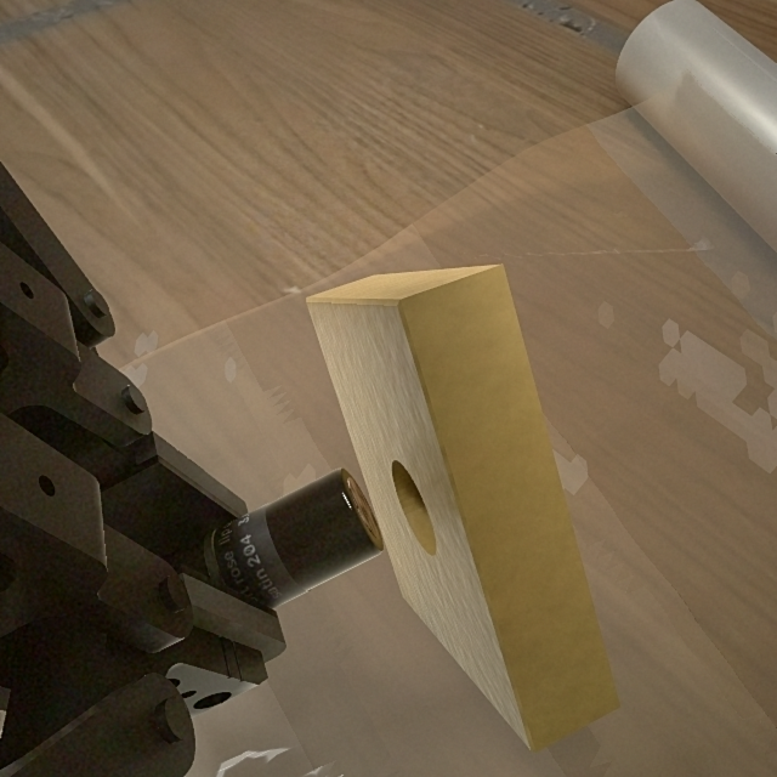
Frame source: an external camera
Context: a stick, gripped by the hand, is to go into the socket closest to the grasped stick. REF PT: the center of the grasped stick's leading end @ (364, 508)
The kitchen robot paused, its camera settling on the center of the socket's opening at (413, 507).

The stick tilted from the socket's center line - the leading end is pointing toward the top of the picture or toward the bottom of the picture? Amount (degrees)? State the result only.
up, 4°
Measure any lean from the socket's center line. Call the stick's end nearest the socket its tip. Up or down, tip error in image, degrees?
Up 4°
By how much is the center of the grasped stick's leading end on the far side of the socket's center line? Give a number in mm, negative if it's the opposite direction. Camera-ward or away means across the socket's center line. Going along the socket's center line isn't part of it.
-3.9
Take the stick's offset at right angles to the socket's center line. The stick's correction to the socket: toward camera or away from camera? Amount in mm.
Away from camera, 3.9 mm.
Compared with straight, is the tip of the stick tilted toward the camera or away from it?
The tip is tilted 19° toward the camera.
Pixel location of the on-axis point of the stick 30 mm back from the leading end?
(226, 577)
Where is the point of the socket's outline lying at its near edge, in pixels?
(424, 503)
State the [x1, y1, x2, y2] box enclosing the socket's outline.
[391, 460, 436, 555]
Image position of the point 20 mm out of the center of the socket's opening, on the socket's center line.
(319, 547)
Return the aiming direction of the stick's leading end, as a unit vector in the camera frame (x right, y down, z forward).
[0.89, -0.46, -0.06]
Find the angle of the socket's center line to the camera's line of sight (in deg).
77°
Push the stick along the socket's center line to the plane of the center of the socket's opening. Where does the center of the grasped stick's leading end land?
(410, 489)
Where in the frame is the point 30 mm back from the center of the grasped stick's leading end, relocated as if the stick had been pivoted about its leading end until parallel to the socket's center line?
(212, 571)
